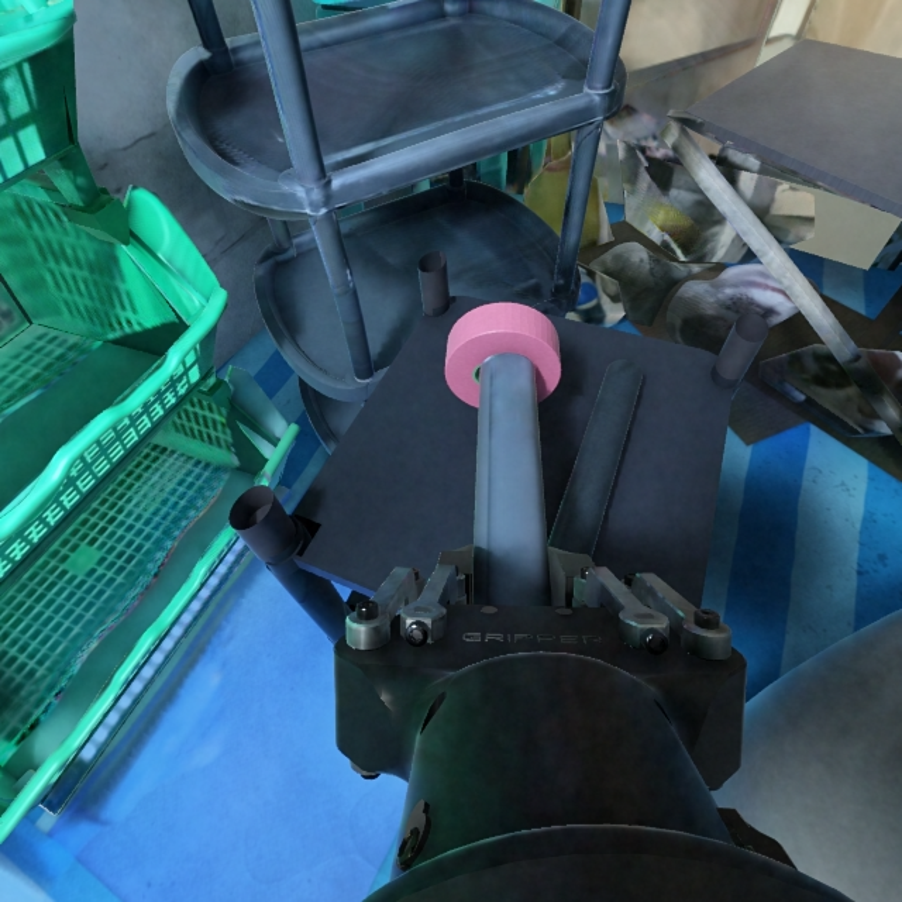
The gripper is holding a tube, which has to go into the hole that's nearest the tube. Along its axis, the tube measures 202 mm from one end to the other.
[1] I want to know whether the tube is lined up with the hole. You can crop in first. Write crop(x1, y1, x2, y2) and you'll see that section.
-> crop(390, 270, 700, 580)
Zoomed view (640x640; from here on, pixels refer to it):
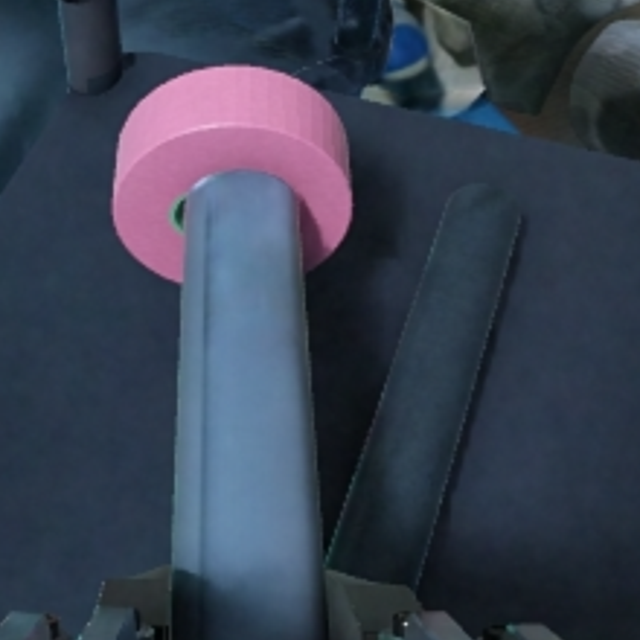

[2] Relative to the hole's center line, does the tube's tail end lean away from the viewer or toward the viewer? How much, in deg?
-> Toward, 9°

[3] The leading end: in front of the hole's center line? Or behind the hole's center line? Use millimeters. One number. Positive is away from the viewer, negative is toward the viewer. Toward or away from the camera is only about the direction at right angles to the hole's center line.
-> -10

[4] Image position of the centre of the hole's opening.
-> (231, 216)

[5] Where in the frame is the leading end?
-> (241, 202)

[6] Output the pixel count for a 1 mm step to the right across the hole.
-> 3.2

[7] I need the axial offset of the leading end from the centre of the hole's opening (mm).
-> 5 mm

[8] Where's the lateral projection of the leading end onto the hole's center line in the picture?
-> (231, 226)

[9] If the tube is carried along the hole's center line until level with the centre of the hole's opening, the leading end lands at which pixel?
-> (241, 191)

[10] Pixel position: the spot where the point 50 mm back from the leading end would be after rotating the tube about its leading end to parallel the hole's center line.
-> (241, 335)

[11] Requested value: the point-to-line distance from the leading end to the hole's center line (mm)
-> 11 mm
